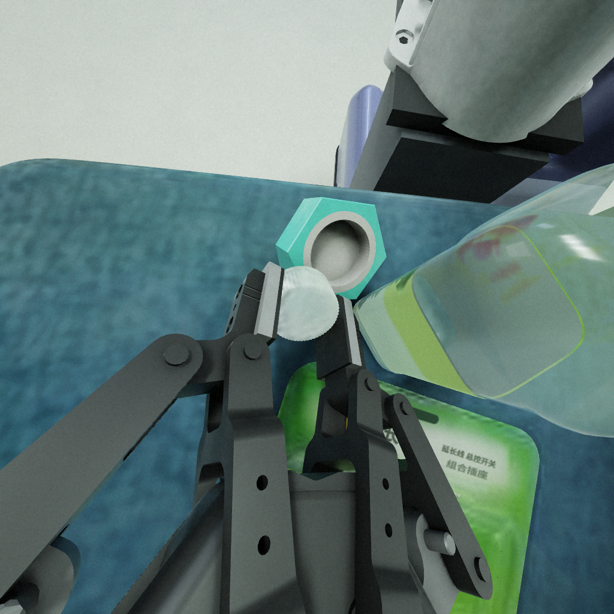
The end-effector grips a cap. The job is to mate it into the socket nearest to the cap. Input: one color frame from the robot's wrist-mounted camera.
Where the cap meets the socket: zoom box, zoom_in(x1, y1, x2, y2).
zoom_in(120, 120, 420, 420)
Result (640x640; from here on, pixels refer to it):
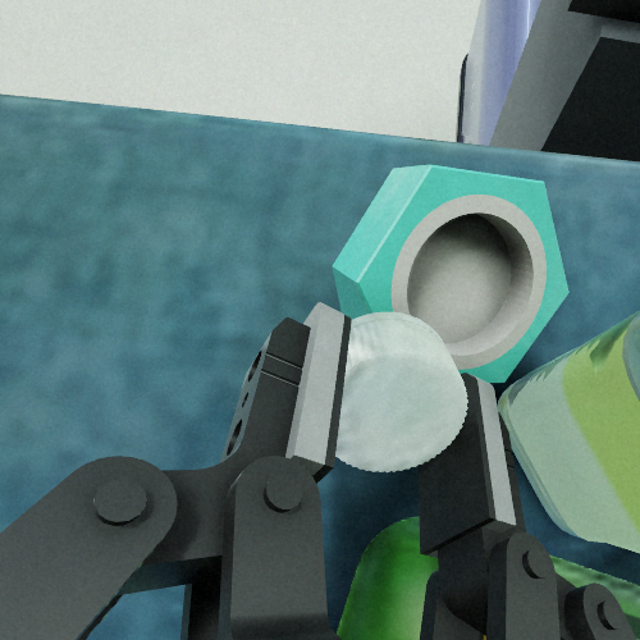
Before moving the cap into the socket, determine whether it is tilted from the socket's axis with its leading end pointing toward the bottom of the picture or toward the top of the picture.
up
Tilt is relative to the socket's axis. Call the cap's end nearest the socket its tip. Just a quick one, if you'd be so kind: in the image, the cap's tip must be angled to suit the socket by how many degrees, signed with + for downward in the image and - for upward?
+11°
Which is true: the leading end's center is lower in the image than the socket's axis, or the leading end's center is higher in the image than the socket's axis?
lower
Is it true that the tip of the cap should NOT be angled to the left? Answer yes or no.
no
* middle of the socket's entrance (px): [472, 288]
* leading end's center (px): [382, 373]
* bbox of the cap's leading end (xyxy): [313, 311, 447, 426]
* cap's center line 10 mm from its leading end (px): [389, 398]
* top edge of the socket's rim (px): [477, 212]
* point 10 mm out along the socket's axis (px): [493, 296]
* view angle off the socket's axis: 30°
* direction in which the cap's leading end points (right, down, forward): [-0.17, -0.58, 0.80]
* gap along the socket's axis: 5.0 mm
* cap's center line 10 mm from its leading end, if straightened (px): [396, 389]
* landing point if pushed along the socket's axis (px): [376, 366]
